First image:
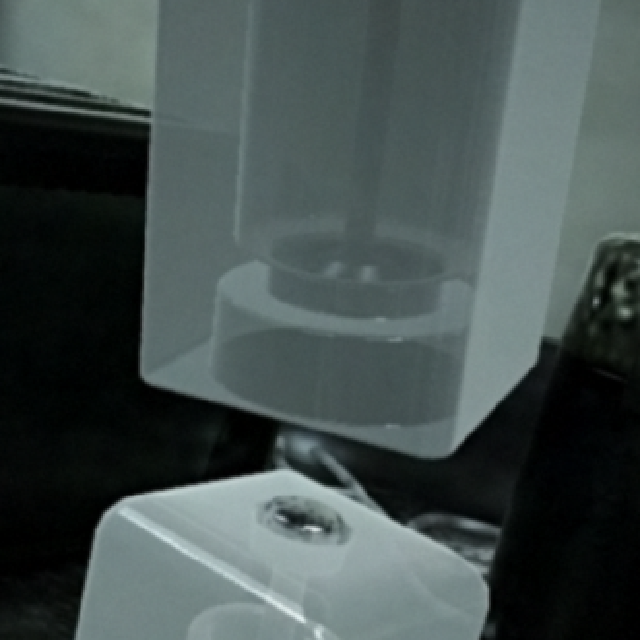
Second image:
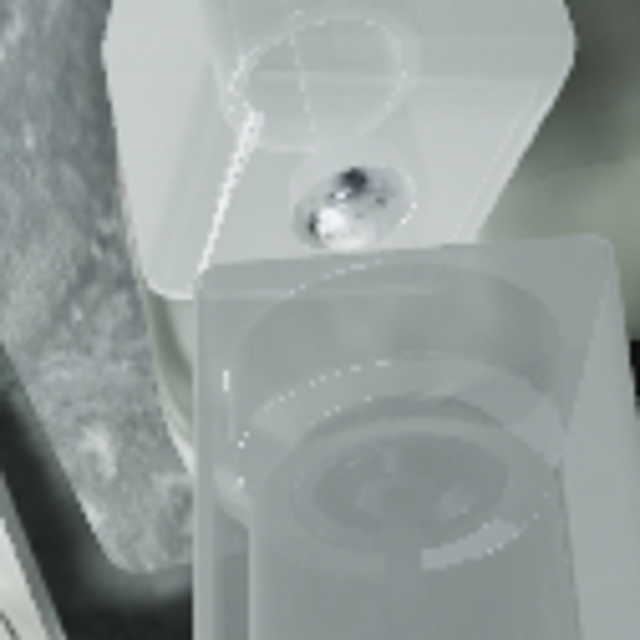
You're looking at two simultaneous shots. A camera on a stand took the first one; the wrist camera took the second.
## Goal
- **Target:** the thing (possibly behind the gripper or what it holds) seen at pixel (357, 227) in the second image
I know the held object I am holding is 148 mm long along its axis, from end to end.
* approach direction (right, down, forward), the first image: [-0.18, 0.94, 0.28]
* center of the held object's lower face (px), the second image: [390, 373]
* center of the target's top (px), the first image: [307, 505]
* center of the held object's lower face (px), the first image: [343, 372]
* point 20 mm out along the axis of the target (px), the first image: [336, 385]

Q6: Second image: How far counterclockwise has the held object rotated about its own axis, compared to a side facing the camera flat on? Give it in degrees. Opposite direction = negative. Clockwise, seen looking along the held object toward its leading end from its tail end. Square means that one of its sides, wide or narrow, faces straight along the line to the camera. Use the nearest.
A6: -5
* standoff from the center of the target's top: 22.4 mm
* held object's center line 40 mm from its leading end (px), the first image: [374, 105]
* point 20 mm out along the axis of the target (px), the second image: [389, 354]

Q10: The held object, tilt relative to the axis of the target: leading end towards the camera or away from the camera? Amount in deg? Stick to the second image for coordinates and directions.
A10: away, 6°

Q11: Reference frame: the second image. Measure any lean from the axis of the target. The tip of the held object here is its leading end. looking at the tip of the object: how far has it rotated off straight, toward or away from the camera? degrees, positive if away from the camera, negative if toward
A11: +6°

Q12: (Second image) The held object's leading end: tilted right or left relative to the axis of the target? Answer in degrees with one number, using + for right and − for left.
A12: 8
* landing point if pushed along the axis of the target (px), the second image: [355, 230]
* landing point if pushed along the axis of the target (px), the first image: [310, 507]
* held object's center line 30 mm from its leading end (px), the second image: [404, 580]
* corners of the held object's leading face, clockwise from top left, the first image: [130, 382], [271, 303], [541, 362], [443, 467]
